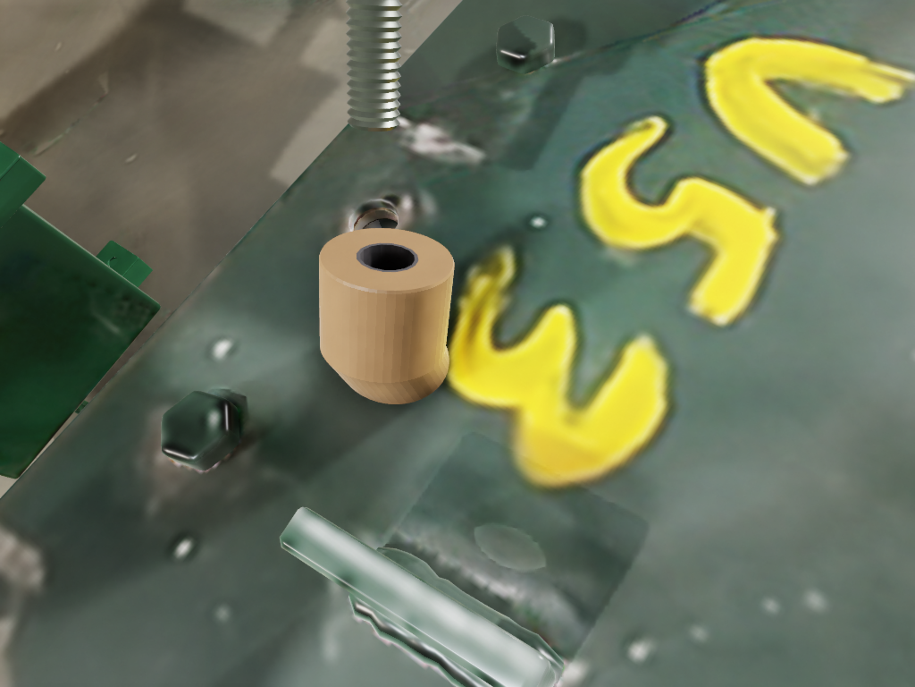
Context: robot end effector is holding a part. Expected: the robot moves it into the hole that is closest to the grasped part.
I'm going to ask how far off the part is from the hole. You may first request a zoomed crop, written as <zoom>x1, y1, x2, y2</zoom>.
<zoom>190, 0, 560, 370</zoom>
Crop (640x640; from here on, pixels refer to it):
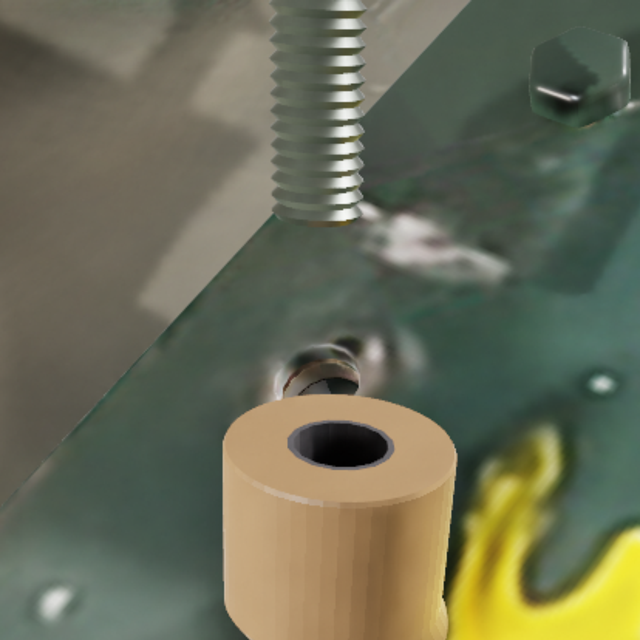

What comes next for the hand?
Swing the part's rear end 5° towards the camera, pivoting on its leading end. Move the part 4 mm right and 3 mm away from the camera. Then slide it straight in.

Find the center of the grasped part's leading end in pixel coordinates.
[317, 218]

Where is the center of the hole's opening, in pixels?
[341, 444]

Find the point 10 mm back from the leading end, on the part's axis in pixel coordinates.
[317, 114]

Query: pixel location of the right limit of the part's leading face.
[363, 220]

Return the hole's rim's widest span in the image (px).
95

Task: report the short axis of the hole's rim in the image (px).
44

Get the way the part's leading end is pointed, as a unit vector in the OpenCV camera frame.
[-0.06, 0.87, 0.48]

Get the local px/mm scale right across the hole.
8.6

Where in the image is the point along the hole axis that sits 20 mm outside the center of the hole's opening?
[349, 279]

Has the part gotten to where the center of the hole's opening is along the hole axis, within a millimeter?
No

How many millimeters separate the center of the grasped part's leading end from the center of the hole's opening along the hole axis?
27 mm

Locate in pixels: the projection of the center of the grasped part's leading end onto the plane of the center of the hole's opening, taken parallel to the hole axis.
[309, 454]
